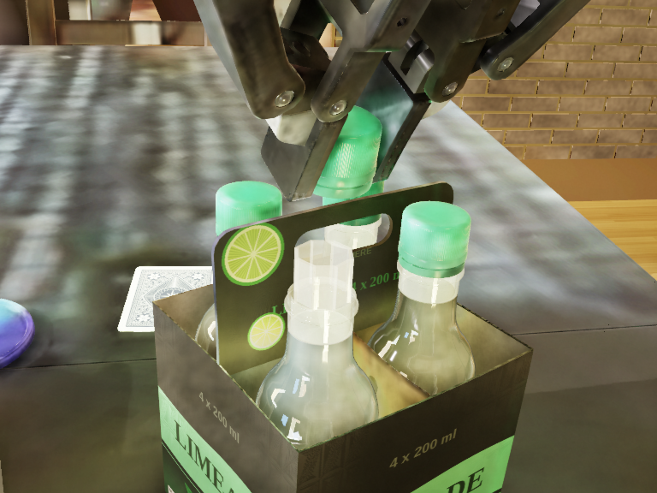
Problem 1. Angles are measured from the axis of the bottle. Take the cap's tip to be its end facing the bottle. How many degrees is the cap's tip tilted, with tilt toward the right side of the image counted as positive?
-5°
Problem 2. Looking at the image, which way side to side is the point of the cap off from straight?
Left
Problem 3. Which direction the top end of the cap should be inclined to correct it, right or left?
It should be inclined to the left.
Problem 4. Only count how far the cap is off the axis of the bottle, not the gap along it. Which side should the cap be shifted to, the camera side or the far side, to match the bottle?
The far side, 1.3 mm.
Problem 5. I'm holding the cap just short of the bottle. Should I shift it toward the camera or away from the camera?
I should shift it away from the camera.
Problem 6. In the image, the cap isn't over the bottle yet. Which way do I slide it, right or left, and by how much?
Left, 1.6 mm
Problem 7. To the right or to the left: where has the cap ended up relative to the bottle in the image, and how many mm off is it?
To the right, 1.6 mm
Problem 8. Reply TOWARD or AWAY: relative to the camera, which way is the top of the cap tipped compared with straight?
TOWARD
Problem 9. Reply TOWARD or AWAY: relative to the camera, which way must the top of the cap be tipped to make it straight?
AWAY
